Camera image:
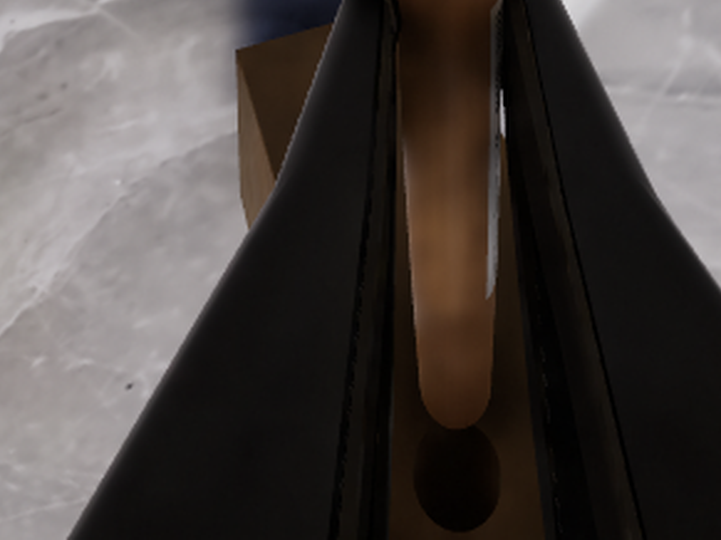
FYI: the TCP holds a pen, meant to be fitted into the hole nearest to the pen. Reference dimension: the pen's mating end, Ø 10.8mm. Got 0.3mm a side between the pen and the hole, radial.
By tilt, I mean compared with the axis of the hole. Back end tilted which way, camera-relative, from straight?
Toward the camera.

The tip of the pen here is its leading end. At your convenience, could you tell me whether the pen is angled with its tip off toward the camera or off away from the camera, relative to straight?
Away

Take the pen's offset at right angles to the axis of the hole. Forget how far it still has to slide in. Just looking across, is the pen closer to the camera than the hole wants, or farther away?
farther away
